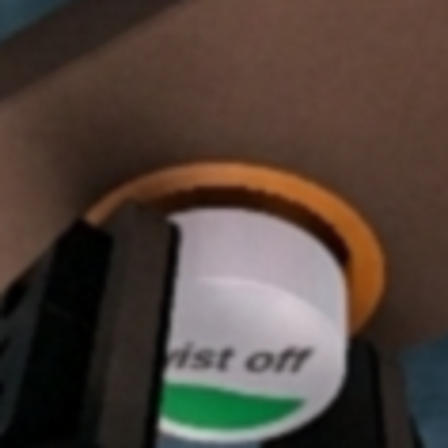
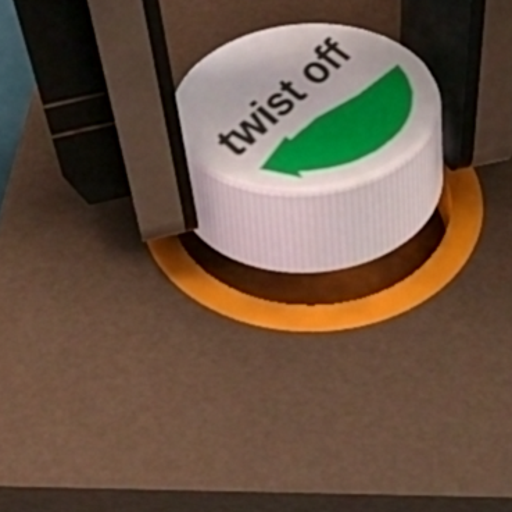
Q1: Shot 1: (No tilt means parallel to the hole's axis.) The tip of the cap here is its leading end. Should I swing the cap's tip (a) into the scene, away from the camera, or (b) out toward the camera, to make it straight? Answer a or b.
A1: b
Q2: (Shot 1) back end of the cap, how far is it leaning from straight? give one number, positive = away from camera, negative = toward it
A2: -3°
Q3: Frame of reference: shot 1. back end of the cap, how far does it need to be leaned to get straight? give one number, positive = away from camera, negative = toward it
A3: +3°
